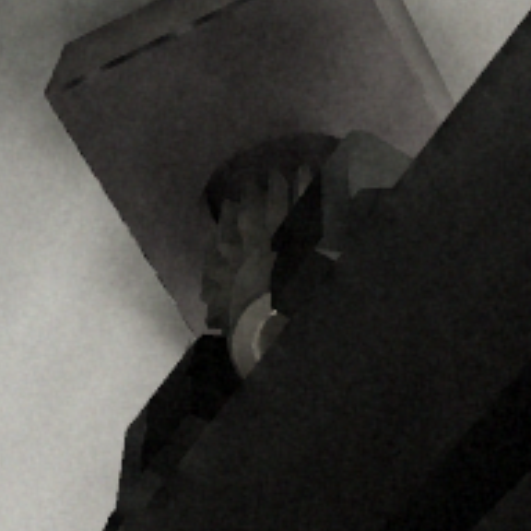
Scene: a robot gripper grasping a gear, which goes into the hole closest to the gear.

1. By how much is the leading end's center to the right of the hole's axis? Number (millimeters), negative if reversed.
0.6
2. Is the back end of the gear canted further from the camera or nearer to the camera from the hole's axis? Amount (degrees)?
Further, 1 degree
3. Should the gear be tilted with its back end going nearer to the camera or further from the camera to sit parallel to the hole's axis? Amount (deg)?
Nearer, 1 degree
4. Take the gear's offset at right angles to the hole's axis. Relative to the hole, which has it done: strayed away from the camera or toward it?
away
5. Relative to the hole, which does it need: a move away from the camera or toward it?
toward
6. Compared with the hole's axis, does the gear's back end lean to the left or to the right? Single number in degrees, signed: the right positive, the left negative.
2
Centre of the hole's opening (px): (301, 229)
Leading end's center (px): (304, 253)
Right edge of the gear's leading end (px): (402, 260)
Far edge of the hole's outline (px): (293, 320)
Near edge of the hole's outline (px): (310, 131)
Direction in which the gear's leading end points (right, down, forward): [0.02, -0.51, 0.86]
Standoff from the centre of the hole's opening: 1.1 mm
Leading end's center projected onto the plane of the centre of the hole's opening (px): (304, 249)
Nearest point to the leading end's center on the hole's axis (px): (301, 233)
